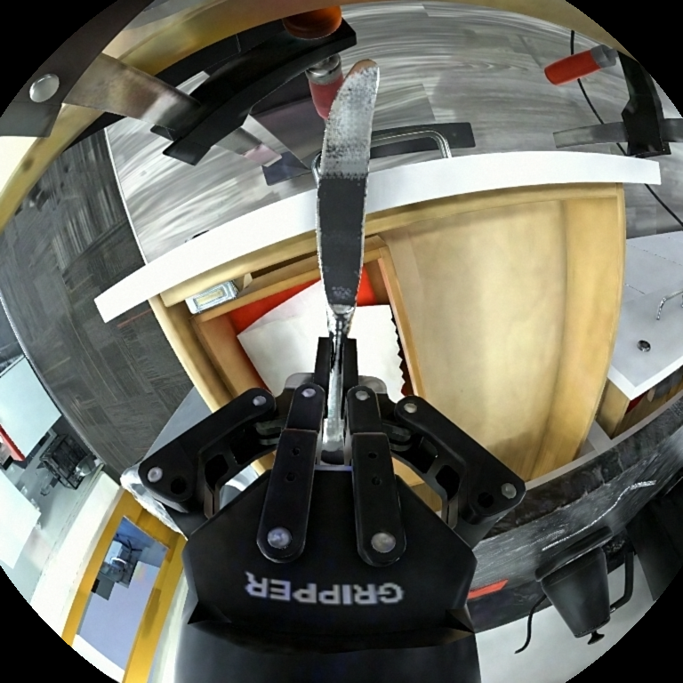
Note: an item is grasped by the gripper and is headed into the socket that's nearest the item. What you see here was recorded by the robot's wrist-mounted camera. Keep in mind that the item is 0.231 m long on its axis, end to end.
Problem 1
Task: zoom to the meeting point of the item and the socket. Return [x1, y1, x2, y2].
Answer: [270, 370, 420, 520]
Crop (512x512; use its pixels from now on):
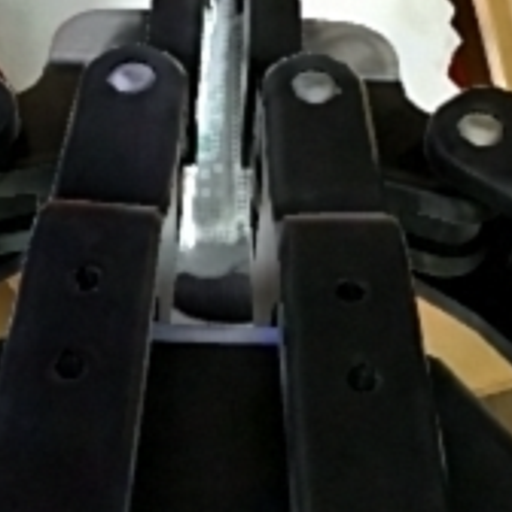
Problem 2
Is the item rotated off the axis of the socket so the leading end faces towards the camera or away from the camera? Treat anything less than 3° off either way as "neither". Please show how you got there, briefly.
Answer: Leading end at [205, 270]
50 mm back along its center line: [216, 114]
If it were straight, that would be at [217, 97]
The difference has a component of 16.1 px towards the camera
At about 3.47 px/mm, that's 16.1 / 3.47 = 4.6 mm
Its tail end leans asin(4.6 / 50) = 5° that way, so its leading end points away from the camera
=> Away
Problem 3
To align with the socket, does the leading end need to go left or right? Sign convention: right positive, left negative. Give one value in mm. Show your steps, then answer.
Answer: Leading end at [205, 270], socket at [221, 296]
Gap along the axis ≈ 12.2 mm
Pushed straight in, it lands at [203, 304]
Its miss has a component of 17.2 px left
Scale that way ≈ 4.42 px/mm
Offset = 17.2 / 4.42 = 3.9 mm
=> 3.9
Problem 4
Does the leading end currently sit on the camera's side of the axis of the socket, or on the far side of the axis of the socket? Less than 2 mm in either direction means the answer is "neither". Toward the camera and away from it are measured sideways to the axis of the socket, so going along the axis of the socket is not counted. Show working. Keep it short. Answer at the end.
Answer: Leading end at [205, 270], socket at [221, 296]
Gap along the axis ≈ 12.2 mm
Pushed straight in, it lands at [203, 304]
Its miss has a component of 9.1 px towards the camera
Scale that way ≈ 3.35 px/mm
Offset = 9.1 / 3.35 = 2.7 mm
=> Camera's side
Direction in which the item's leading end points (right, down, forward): [-0.07, 0.84, 0.55]
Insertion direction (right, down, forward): [-0.07, 0.88, 0.47]
